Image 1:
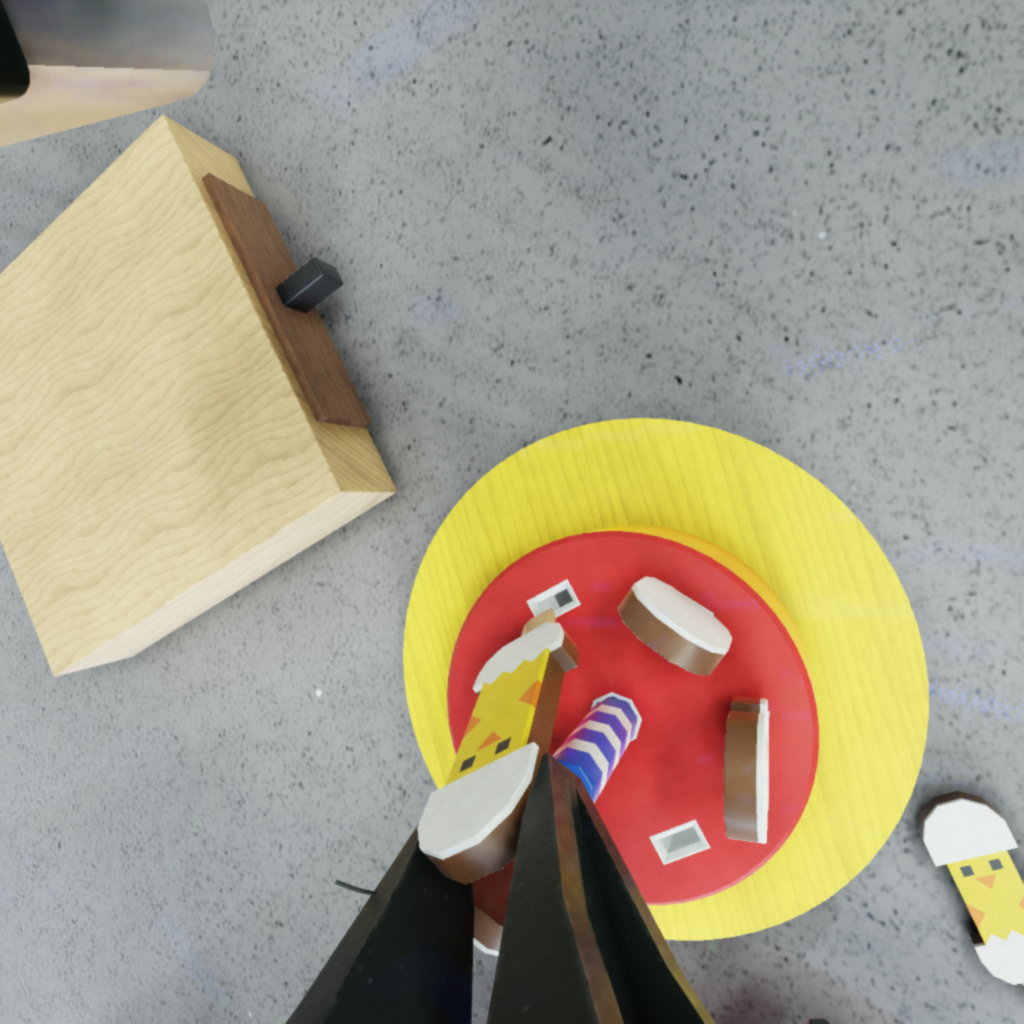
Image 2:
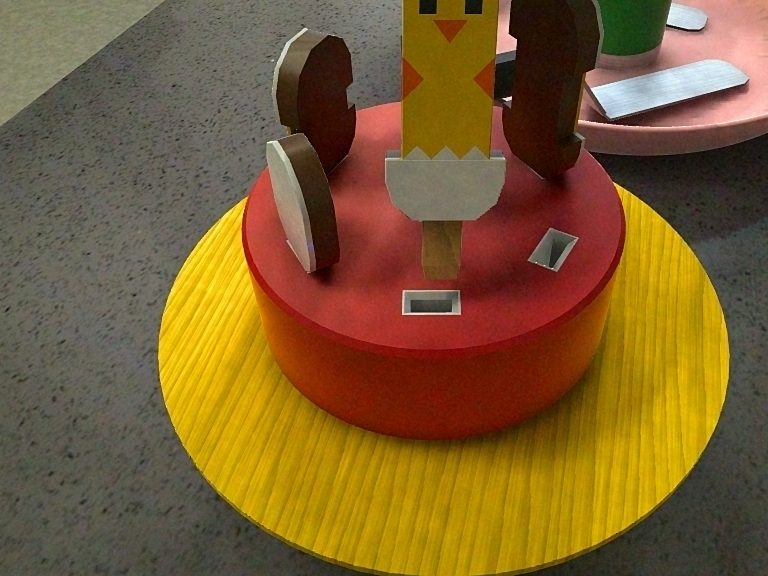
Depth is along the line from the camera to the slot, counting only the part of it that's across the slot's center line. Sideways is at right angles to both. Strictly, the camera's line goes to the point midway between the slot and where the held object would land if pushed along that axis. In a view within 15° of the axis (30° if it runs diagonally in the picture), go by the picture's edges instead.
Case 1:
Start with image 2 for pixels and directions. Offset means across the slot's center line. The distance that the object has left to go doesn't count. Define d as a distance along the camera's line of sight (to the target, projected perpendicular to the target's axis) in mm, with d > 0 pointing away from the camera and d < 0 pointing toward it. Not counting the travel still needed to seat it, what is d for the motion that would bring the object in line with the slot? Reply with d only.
-2
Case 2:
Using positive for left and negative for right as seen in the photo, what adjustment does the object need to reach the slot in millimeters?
+2 mm
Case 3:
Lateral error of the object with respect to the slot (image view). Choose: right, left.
Right
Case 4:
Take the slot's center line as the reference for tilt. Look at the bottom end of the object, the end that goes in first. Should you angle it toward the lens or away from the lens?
away
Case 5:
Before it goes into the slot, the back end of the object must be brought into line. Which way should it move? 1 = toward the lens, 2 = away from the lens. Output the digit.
1
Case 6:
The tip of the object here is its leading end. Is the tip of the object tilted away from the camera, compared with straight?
No
